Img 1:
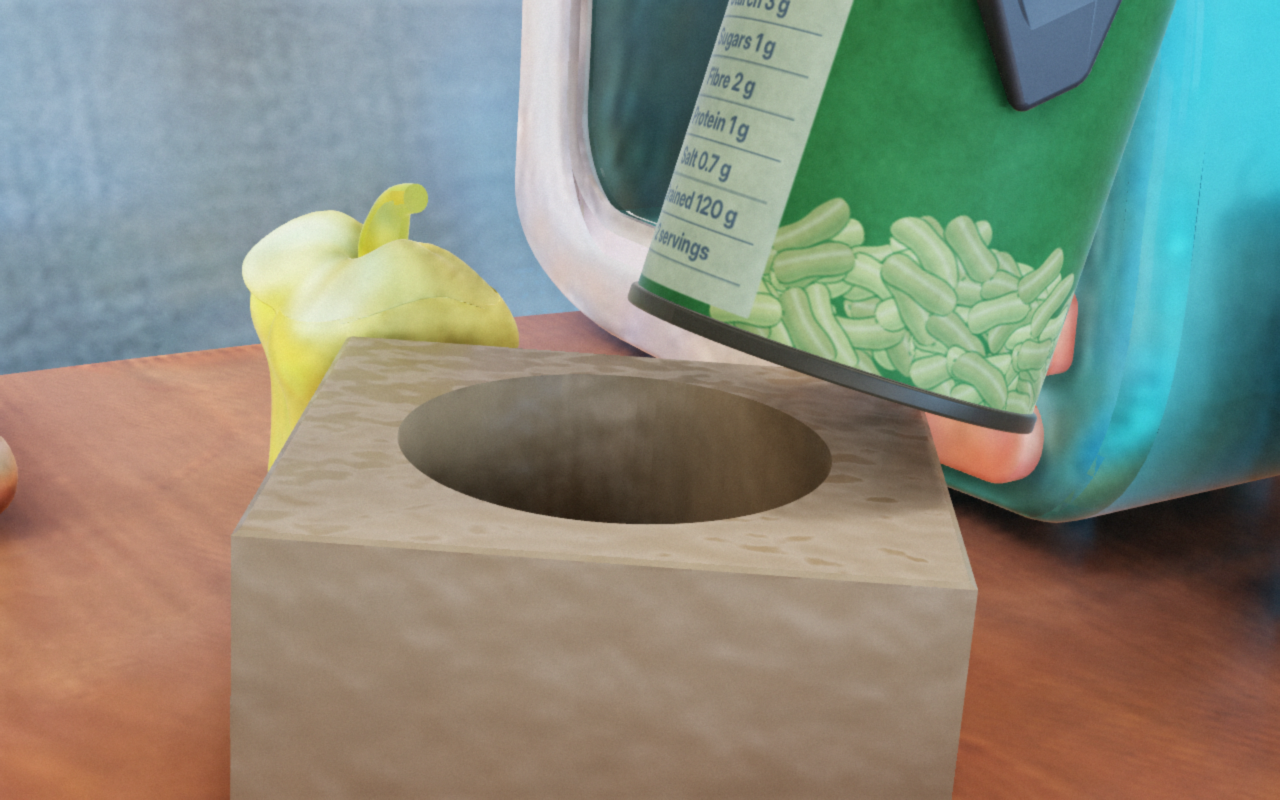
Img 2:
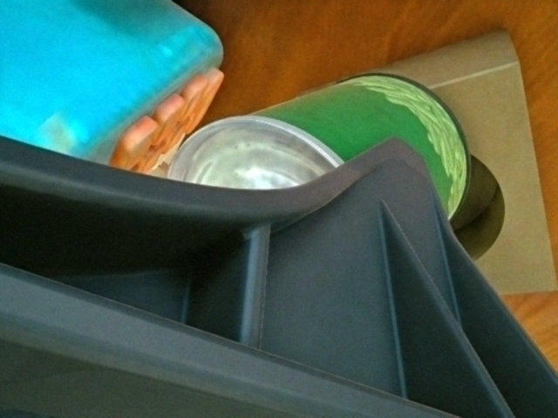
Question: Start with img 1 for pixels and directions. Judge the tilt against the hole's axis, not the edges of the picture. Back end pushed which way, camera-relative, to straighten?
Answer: Toward the camera.

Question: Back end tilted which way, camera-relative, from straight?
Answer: Away from the camera.

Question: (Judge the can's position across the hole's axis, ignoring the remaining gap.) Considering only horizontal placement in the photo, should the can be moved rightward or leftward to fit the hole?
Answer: It should be moved leftward.

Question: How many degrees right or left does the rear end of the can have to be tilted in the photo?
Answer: 14° left.

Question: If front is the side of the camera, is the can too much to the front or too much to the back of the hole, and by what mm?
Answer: Too much to the back, 6.2 mm.

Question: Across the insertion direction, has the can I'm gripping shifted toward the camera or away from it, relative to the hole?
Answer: It has shifted away from the camera.
